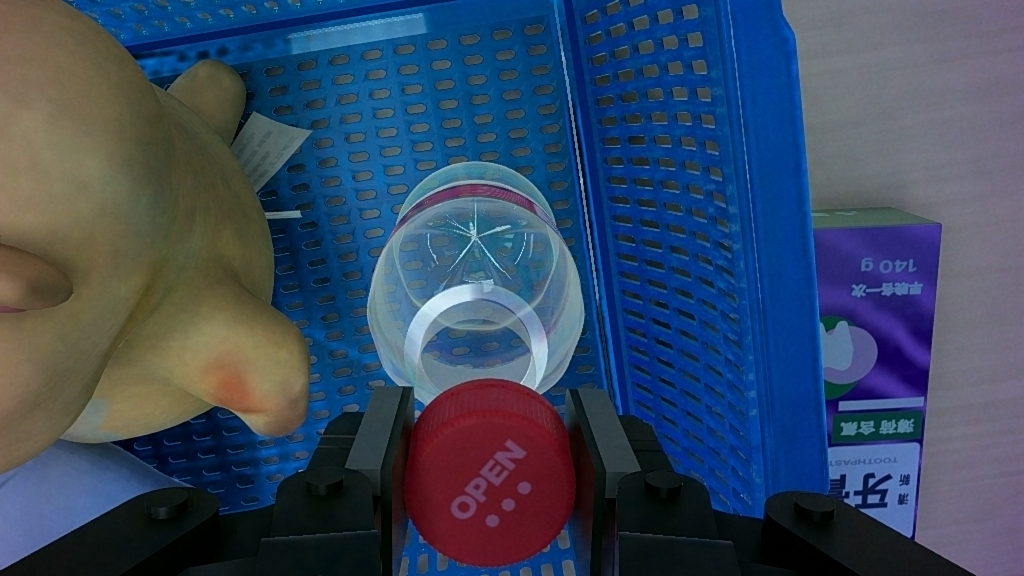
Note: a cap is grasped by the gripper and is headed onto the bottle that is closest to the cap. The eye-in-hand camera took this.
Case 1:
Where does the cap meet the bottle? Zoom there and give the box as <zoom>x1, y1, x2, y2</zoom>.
<zoom>270, 200, 640, 570</zoom>
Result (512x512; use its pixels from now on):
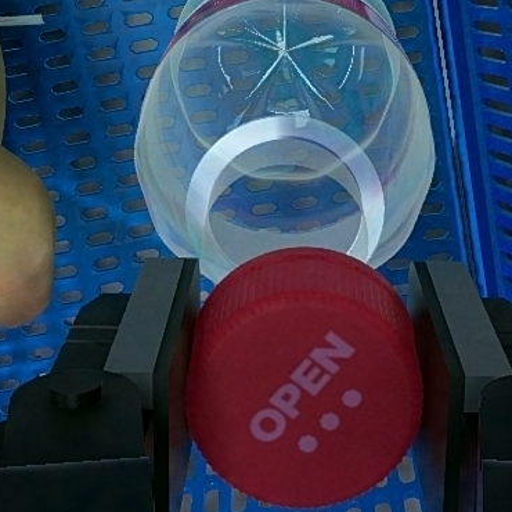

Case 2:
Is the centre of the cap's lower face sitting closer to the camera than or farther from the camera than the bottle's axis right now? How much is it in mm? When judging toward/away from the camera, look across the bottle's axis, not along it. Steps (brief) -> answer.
Leading end at (303,352), bottle at (285,213)
Gap along the axis ≈ 40.8 mm
Pushed straight on, it lands at (300,244)
Its miss has a component of 31.3 px farther from the camera
Scale that way ≈ 5.89 px/mm
Offset = 31.3 / 5.89 = 5.3 mm
Answer: Farther, 5.3 mm

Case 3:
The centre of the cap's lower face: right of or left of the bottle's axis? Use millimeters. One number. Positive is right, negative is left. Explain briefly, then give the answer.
Leading end at (303,352), bottle at (285,213)
Gap along the axis ≈ 40.8 mm
Pushed straight on, it lands at (300,244)
Its miss has a component of 14.0 px right
Scale that way ≈ 6.21 px/mm
Offset = 14.0 / 6.21 = 2.3 mm
Answer: +2.3
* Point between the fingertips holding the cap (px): (304,349)
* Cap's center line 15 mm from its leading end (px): (304,407)
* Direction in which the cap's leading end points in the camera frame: [-0.03, -0.24, 0.97]
